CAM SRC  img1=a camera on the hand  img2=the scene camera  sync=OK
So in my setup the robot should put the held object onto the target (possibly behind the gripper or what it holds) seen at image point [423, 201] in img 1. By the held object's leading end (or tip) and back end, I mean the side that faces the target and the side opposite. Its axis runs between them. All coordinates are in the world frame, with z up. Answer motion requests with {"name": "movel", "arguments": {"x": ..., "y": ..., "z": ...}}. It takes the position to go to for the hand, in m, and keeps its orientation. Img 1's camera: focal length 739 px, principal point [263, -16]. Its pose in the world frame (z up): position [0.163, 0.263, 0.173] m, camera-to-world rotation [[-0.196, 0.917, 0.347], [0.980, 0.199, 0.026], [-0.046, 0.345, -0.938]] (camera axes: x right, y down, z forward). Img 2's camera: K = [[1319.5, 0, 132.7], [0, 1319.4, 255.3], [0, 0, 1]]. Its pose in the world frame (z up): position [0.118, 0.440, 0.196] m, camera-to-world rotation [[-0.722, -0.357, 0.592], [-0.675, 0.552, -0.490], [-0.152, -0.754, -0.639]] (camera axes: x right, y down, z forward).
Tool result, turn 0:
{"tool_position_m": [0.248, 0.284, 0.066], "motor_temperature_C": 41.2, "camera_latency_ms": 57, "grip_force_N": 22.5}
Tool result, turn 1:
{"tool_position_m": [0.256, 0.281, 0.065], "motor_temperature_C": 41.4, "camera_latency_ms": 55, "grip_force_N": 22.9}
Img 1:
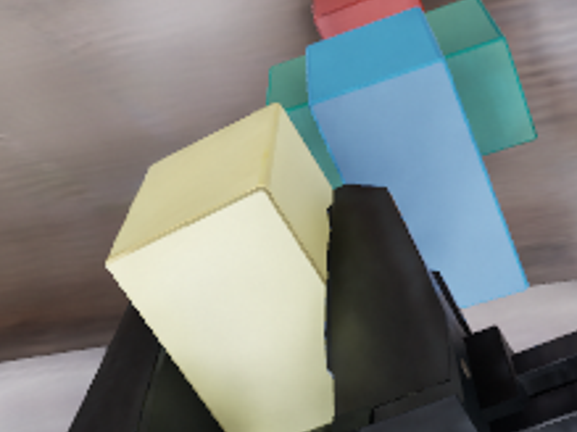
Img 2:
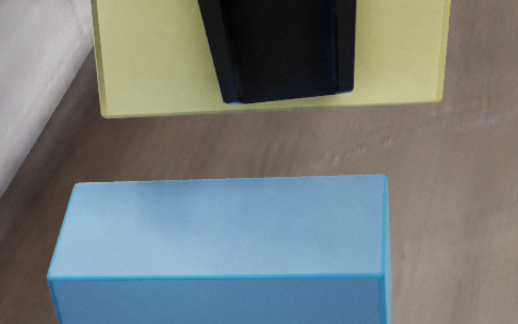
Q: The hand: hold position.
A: {"name": "movel", "arguments": {"x": 0.256, "y": 0.281, "z": 0.065}}
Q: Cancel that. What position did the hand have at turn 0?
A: [0.248, 0.284, 0.066]
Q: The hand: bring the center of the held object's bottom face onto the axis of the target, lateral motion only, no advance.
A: {"name": "movel", "arguments": {"x": 0.248, "y": 0.307, "z": 0.065}}
